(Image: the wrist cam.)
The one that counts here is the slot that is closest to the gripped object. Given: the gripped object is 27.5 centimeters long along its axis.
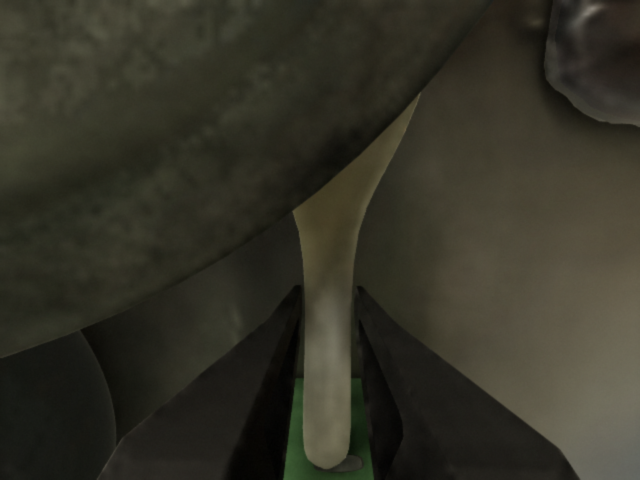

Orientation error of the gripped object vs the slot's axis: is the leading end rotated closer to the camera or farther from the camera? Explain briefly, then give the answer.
If it were straight, the gripped object would be seen about 38° from end-on
It's seen about 32° from end-on
Its rear end leans 38 - 32 = 6° closer to the camera, so its leading end points farther from the camera
Answer: farther
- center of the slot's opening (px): [338, 462]
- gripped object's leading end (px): [326, 460]
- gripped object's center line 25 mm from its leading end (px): [326, 427]
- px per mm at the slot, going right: 1.8
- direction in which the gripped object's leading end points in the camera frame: [0.00, 0.97, 0.24]
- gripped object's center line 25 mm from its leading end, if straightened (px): [327, 422]
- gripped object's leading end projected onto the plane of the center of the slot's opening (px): [326, 462]
